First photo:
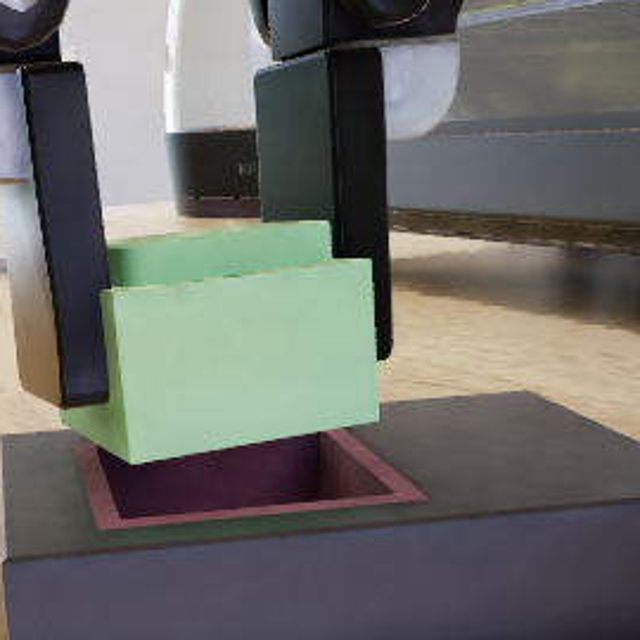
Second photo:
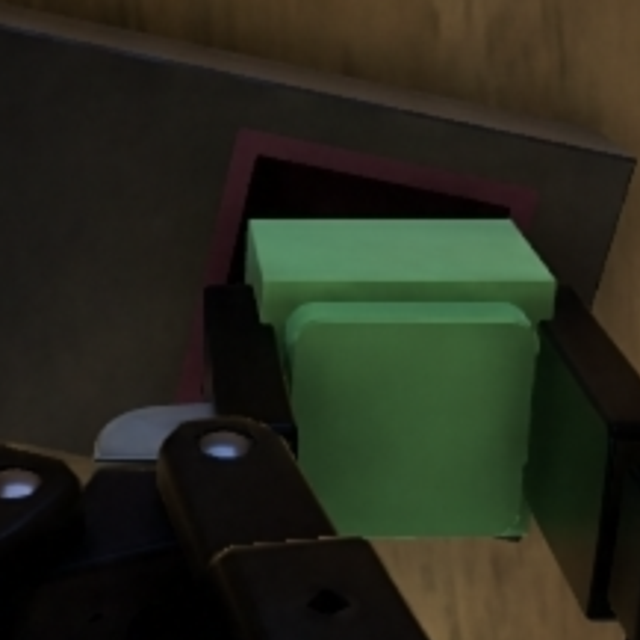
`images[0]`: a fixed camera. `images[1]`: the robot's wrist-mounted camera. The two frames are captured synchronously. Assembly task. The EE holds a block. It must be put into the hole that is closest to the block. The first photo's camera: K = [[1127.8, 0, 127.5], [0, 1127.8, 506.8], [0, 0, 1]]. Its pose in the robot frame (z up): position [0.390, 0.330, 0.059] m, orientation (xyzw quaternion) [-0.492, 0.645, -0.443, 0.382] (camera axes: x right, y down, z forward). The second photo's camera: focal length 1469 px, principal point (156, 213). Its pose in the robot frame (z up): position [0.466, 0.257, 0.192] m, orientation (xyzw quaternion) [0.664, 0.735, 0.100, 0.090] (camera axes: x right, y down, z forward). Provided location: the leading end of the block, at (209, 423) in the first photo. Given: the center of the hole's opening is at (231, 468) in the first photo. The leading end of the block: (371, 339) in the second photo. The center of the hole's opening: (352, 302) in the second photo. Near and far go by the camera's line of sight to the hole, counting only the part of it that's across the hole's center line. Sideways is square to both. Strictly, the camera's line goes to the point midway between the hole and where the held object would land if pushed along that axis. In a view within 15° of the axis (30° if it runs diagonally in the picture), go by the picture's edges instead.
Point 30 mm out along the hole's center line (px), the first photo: (224, 228)
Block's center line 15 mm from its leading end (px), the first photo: (199, 305)
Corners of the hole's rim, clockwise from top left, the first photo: (94, 446), (319, 427), (397, 494), (120, 519)
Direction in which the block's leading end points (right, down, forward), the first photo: [0.10, 0.96, 0.26]
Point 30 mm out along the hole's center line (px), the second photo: (389, 395)
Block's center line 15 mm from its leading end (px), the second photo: (393, 394)
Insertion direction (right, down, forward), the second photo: [0.00, -0.27, 0.96]
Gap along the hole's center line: 6 mm
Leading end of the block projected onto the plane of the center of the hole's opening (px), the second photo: (365, 324)
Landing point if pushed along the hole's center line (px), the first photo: (210, 464)

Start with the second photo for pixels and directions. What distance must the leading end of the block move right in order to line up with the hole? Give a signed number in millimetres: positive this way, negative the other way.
0

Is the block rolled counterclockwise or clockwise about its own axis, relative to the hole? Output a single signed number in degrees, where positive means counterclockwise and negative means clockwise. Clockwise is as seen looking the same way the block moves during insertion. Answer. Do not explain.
11

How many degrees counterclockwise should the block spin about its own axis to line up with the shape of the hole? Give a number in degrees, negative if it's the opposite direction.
-11

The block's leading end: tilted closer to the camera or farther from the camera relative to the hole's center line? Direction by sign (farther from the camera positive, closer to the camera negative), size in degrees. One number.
-4

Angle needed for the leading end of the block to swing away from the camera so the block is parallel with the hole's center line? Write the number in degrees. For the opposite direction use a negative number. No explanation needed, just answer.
4

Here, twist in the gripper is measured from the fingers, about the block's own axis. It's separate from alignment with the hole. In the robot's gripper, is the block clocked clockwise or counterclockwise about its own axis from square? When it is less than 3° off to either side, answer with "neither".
neither

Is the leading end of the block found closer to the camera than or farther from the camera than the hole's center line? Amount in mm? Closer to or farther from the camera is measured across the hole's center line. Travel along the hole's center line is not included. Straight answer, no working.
3 mm farther

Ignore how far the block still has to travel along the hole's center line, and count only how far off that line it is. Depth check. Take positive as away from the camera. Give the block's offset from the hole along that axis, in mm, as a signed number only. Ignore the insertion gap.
+3
